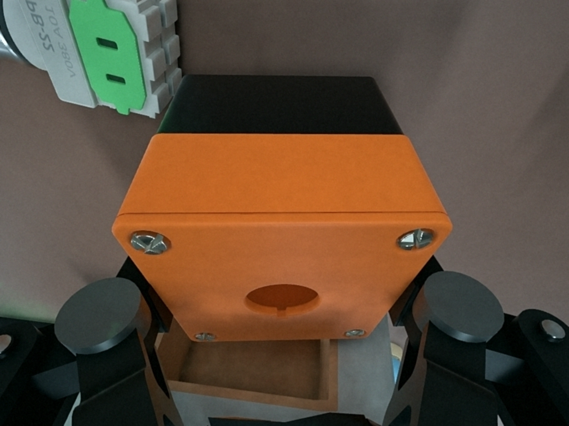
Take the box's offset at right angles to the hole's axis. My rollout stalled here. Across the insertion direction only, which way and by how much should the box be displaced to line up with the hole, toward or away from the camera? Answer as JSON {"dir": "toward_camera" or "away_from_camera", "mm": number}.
{"dir": "toward_camera", "mm": 13.4}
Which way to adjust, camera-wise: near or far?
Near.
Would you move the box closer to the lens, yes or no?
Yes
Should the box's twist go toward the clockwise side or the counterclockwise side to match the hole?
clockwise
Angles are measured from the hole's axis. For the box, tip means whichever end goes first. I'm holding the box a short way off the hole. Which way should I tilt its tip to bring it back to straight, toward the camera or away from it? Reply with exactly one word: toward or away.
toward
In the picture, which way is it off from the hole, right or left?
right
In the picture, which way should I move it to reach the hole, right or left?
left
